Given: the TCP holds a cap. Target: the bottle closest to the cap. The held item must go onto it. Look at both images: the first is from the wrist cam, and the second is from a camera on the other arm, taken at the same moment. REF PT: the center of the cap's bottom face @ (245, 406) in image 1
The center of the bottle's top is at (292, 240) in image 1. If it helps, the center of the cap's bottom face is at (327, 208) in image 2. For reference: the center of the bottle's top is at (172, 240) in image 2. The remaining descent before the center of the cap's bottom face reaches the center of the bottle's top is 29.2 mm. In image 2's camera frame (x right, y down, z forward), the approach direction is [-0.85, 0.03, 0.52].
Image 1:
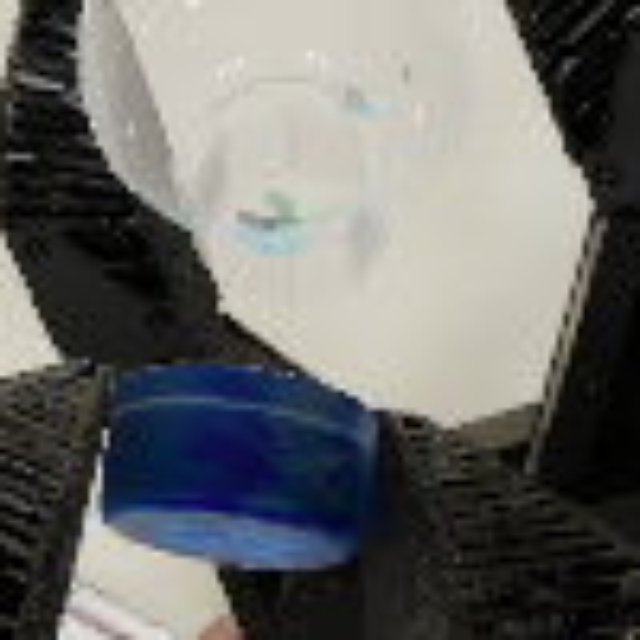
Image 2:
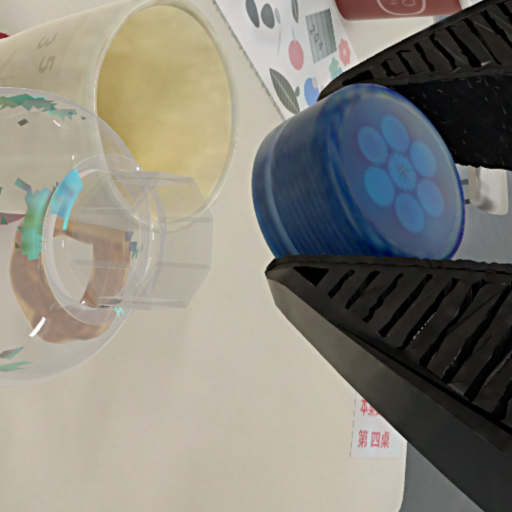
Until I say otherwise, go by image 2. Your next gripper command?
Tilt the cap's tail end 18° down in the image and 19° away from the camera, pivoting on its leading end. Shift the cap 6.0 mm down in the image and 3.1 mm towards the camera. Then push it straight on.

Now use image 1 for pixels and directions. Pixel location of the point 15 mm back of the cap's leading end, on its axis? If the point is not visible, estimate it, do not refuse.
(227, 528)

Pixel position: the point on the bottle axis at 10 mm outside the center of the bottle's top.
(296, 294)

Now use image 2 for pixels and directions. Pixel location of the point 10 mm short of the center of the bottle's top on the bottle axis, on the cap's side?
(218, 242)

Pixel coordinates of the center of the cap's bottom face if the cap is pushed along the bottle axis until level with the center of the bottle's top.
(184, 207)

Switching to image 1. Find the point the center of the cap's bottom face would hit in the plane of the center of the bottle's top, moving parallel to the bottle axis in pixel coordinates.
(241, 240)
